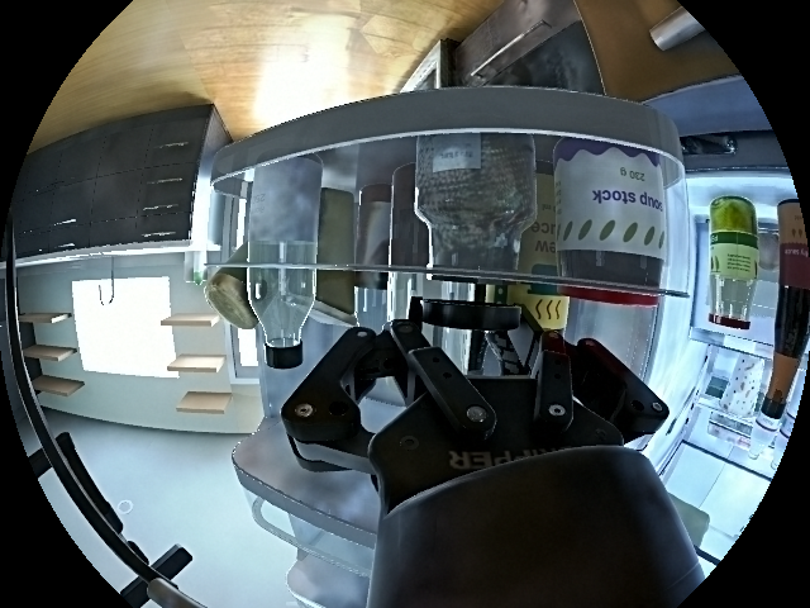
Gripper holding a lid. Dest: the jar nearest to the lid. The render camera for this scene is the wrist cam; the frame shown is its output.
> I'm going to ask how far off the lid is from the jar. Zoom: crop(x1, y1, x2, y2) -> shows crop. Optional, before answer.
crop(390, 190, 580, 380)
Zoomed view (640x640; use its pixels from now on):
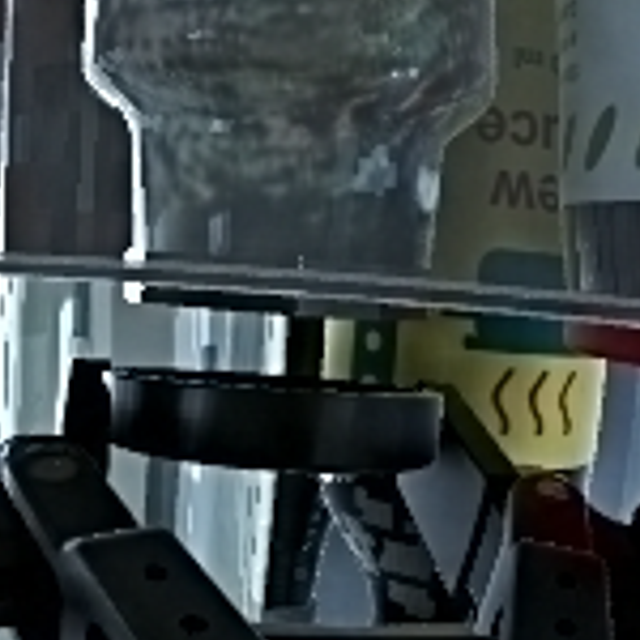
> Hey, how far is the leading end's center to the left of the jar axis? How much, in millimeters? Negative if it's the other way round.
0
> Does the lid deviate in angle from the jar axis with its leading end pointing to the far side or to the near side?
Far side
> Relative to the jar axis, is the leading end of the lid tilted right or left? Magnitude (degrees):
Left, 0.9 degrees
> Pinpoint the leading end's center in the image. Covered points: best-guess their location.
[272, 379]
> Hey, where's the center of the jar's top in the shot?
[278, 308]
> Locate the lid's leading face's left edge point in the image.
[103, 368]
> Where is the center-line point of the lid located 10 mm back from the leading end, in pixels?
[267, 438]
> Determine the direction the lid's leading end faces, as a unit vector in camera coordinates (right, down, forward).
[0.06, -1.00, -0.06]
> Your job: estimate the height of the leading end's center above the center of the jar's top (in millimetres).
12 mm
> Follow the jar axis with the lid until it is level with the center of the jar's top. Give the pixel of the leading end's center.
[277, 308]
